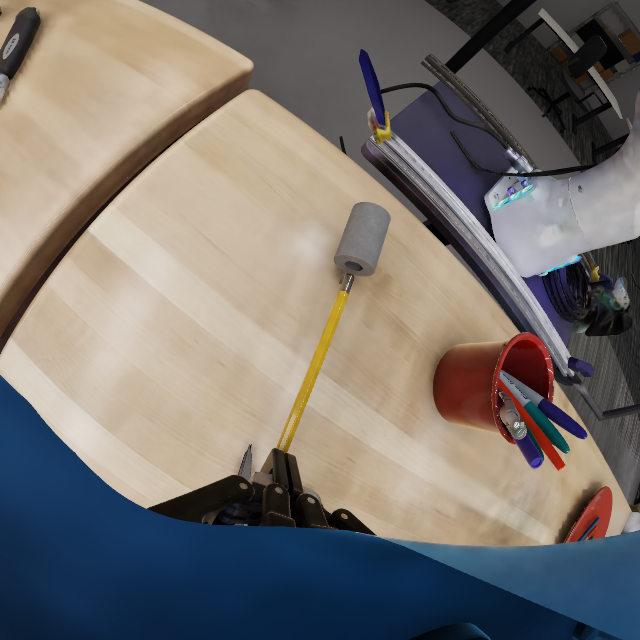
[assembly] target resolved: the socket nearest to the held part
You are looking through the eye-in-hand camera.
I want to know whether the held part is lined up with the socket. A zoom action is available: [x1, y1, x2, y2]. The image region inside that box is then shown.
[310, 260, 410, 360]
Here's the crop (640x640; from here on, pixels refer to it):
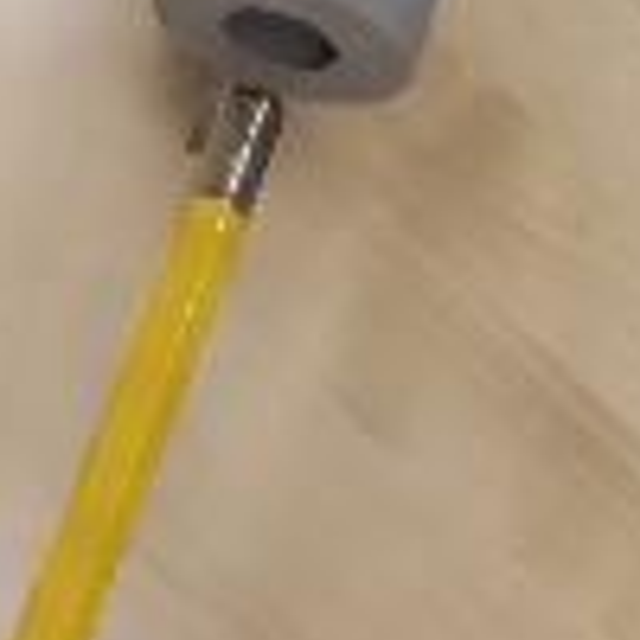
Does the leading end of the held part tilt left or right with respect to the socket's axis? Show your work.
Leading end at [258, 98]
50 mm back along its center line: [98, 511]
If it were straight, that would be at [111, 525]
The difference has a component of 16.2 px left
At about 9.79 px/mm, that's 16.2 / 9.79 = 1.7 mm
Its back end leans asin(1.7 / 50) = 2° that way, so its leading end points right
Answer: right
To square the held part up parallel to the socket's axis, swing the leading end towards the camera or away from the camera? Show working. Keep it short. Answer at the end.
If it were straight, the held part would be seen about 68° from end-on
It's seen about 63° from end-on
Its back end leans 68 - 63 = 5° towards the camera, so its leading end points away from the camera
Answer: towards
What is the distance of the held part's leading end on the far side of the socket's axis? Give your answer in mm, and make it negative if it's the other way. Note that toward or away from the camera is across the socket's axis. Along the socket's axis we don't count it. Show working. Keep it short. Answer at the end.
Leading end at [258, 98], socket at [281, 40]
Gap along the axis ≈ 4.0 mm
Pushed straight in, it lands at [269, 66]
Its miss has a component of 28.9 px away from the camera
Scale that way ≈ 3.69 px/mm
Offset = 28.9 / 3.69 = 7.8 mm
Answer: +7.8
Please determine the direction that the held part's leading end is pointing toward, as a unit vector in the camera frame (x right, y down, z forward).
[0.36, -0.88, 0.31]
